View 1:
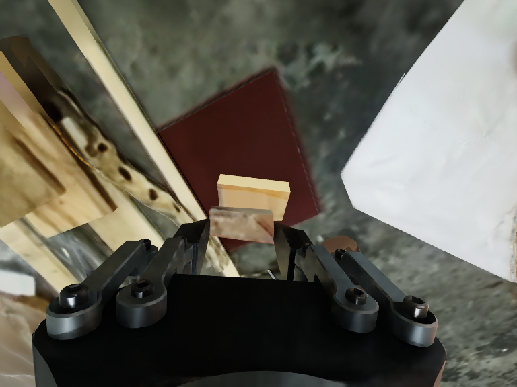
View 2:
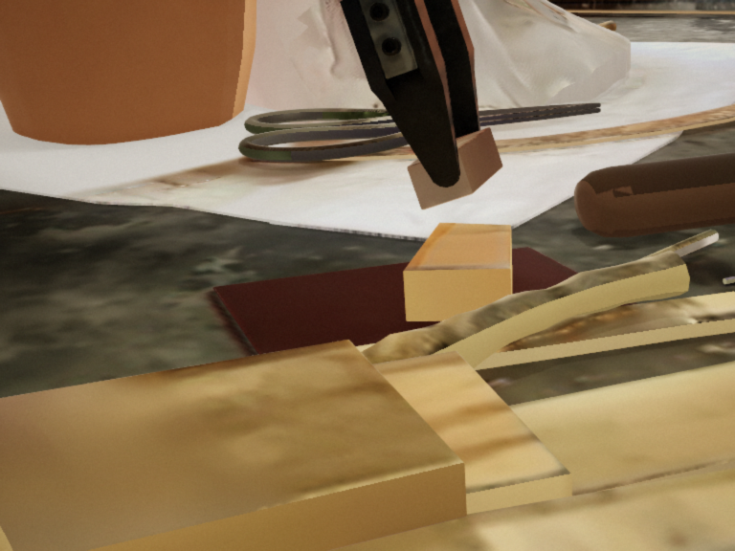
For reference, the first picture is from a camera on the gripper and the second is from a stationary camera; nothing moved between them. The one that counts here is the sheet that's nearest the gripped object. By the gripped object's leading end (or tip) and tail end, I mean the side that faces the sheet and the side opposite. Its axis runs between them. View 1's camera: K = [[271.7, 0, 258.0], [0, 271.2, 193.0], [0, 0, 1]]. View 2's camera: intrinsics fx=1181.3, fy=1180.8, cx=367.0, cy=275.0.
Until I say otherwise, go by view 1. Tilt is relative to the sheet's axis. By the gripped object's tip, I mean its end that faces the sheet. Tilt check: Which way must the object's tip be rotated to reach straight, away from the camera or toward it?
The tip must be rotated 18° toward the camera.

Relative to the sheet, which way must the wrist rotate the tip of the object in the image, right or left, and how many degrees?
Right, 3 degrees

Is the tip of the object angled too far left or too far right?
Too far left

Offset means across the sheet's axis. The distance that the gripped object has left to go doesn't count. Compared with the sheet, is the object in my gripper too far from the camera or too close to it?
It's too far from the camera.

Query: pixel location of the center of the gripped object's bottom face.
(242, 221)

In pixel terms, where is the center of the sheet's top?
(246, 177)

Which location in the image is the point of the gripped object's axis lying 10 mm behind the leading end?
(242, 226)

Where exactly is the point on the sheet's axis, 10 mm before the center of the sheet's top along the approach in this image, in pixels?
(246, 183)

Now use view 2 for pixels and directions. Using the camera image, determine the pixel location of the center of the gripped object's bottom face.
(464, 188)

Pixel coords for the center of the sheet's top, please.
(422, 301)

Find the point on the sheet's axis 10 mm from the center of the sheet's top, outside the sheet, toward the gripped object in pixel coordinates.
(421, 272)

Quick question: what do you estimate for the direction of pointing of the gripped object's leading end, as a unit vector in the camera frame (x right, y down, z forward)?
[0.33, 0.93, 0.16]

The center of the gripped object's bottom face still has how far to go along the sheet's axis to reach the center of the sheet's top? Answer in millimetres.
37.6 mm

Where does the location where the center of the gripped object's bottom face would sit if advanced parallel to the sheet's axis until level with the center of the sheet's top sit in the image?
(469, 302)

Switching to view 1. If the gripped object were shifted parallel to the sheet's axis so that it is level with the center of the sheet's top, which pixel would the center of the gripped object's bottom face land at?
(245, 194)

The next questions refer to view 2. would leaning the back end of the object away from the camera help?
no
